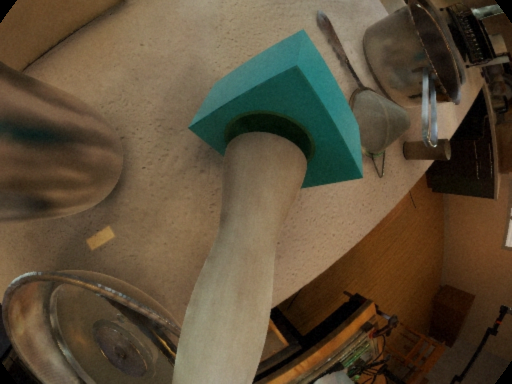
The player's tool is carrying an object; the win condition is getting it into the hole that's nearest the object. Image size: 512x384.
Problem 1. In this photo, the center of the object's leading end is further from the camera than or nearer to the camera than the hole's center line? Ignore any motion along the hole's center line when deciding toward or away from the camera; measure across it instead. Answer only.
further
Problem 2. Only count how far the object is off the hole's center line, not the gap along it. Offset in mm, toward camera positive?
-5 mm
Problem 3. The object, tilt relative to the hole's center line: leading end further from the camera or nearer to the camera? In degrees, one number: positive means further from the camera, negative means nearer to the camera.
-1
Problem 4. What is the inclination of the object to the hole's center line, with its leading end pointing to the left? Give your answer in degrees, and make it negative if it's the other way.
0
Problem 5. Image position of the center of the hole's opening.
(268, 145)
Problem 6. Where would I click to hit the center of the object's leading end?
(266, 156)
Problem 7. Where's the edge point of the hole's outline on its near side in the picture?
(276, 115)
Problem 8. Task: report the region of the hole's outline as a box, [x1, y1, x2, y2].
[227, 113, 311, 170]
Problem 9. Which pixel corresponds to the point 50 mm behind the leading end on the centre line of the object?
(244, 245)
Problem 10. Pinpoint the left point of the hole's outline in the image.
(227, 136)
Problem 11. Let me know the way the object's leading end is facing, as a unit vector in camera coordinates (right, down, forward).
[0.22, -0.87, 0.43]
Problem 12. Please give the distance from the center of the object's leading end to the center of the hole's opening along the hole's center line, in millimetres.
4 mm
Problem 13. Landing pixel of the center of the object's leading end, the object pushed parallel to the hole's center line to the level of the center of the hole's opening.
(268, 151)
